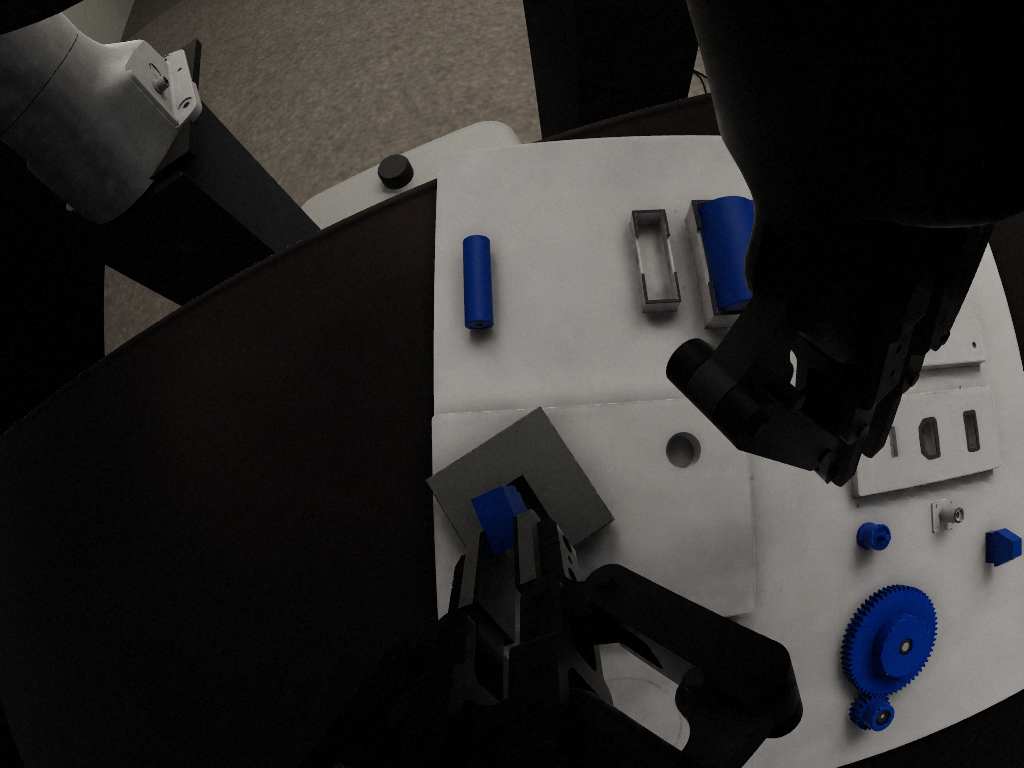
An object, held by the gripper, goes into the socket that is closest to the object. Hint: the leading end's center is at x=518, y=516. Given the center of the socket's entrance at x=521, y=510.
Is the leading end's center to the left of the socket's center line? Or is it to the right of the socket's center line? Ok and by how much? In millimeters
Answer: right, 0.3 mm
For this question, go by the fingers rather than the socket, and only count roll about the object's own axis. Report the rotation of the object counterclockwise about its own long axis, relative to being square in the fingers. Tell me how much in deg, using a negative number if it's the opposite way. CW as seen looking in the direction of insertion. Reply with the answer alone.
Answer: -1.1
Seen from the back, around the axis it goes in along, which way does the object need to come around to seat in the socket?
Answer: Counterclockwise
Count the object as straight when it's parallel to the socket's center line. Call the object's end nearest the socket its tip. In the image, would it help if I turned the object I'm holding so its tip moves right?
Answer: No
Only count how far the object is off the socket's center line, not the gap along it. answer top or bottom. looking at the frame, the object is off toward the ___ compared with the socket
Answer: bottom
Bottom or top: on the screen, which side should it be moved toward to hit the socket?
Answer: top
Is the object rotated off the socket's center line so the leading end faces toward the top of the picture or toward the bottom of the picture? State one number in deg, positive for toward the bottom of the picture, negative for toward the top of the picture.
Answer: -1.2
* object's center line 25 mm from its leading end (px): x=498, y=520
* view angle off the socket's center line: 6.6°
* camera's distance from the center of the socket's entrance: 21.1 cm
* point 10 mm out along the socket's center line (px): x=518, y=511
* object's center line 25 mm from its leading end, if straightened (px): x=510, y=519
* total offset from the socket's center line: 1.6 mm
